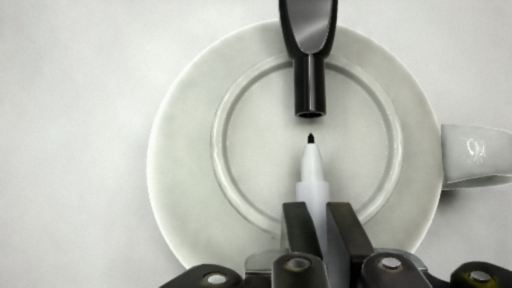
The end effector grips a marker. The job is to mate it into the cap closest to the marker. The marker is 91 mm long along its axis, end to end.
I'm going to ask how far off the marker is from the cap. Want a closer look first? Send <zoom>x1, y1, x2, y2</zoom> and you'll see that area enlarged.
<zoom>240, 100, 370, 230</zoom>
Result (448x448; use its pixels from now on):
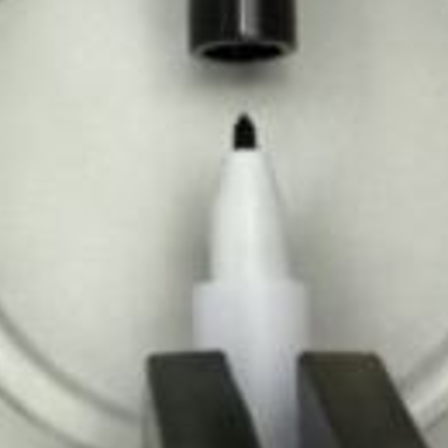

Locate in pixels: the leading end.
(243, 111)

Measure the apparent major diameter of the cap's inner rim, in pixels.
81 px

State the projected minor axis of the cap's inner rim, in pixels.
19 px

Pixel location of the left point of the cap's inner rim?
(202, 53)

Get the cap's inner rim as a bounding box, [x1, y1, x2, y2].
[202, 42, 283, 61]

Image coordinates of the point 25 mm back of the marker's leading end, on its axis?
(252, 387)

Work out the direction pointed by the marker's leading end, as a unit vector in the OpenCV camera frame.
[-0.01, -0.98, 0.20]

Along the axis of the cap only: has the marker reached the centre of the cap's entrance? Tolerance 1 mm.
No

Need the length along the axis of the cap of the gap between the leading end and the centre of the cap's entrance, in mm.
6 mm

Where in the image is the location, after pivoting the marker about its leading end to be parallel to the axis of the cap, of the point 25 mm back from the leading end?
(251, 387)

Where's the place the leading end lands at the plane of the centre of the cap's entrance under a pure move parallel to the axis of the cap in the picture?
(241, 47)

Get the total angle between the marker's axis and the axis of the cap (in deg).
1 degree
